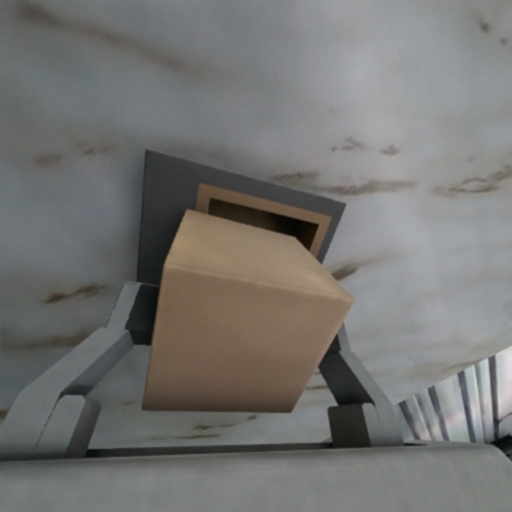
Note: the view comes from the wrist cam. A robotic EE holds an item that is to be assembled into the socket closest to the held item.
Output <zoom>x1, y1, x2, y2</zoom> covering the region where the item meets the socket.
<zoom>80, 180, 380, 480</zoom>
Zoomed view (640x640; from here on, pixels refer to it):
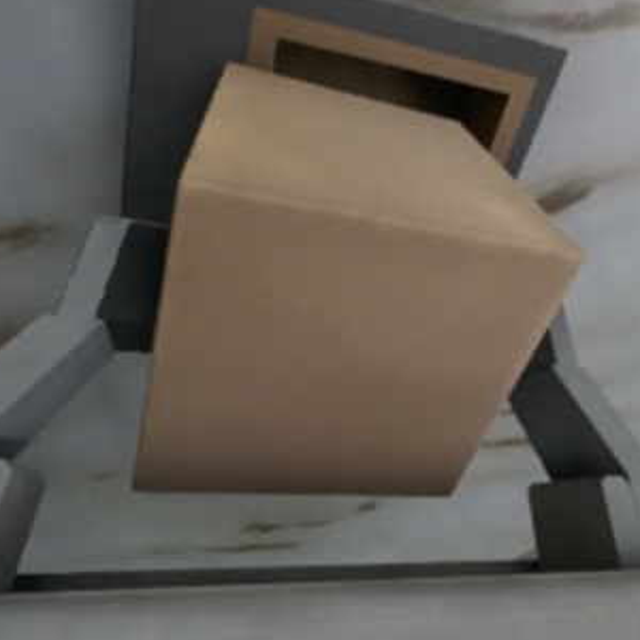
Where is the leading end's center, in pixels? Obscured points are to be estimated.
[321, 196]
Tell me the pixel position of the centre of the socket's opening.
[370, 176]
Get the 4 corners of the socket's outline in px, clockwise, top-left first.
[276, 36], [511, 93], [441, 281], [237, 254]
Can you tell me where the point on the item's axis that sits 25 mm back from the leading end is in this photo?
[327, 250]
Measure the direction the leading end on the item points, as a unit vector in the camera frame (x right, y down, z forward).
[-0.16, -0.42, 0.89]
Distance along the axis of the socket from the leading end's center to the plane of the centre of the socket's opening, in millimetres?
1.5 mm
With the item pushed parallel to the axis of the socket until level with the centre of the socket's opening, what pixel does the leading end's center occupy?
[321, 193]
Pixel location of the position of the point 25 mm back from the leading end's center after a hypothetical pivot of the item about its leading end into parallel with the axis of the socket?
[326, 247]
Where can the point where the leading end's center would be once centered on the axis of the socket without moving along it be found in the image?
[371, 178]
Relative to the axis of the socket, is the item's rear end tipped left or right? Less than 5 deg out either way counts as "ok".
ok
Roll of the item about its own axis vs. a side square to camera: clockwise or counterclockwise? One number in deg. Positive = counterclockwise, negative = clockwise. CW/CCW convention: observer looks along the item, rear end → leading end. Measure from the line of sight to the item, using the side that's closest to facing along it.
-20
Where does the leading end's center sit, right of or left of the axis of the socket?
left
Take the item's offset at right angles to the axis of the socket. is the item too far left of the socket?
yes
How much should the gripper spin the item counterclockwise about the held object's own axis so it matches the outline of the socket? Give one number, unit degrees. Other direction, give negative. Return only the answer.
2
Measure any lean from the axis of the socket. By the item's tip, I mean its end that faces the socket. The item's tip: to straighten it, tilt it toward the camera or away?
Away, by 2°.
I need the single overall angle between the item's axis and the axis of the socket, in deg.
2
